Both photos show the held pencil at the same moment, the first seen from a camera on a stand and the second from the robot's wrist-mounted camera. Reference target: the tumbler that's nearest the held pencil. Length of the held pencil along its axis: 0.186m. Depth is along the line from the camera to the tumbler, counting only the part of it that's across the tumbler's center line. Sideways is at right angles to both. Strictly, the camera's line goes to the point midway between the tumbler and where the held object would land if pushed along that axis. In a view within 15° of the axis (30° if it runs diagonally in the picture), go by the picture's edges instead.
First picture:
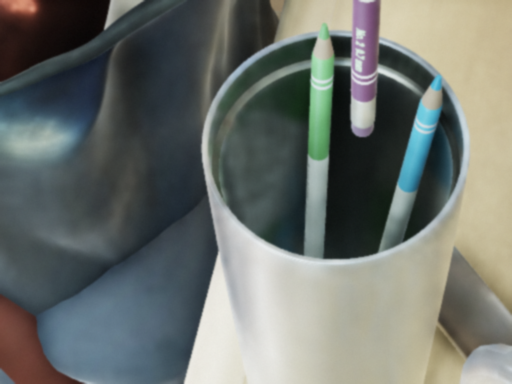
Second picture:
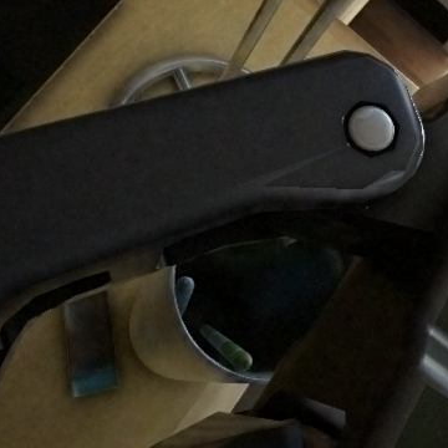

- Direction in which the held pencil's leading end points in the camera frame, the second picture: [-0.42, 0.32, 0.85]
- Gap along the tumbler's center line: 0.0236 m
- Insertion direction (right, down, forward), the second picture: [-0.42, 0.32, 0.85]
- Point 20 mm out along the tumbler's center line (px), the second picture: [287, 270]
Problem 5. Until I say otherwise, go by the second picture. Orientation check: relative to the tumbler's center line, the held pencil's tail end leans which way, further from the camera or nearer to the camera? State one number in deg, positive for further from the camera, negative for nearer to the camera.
0.0
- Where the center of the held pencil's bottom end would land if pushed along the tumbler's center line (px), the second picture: [264, 250]
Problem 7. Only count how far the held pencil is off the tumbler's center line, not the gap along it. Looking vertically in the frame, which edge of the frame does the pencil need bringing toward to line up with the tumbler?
The bottom edge
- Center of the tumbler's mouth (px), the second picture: [272, 278]
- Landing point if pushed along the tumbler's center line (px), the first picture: [361, 168]
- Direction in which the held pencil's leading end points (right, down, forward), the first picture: [0.04, 0.45, 0.89]
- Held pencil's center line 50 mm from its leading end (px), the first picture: [365, 33]
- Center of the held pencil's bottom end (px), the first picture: [362, 129]
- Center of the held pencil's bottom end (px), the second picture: [282, 238]
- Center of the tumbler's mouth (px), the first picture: [335, 142]
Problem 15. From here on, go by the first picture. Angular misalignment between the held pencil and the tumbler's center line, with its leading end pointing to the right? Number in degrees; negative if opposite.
0.0
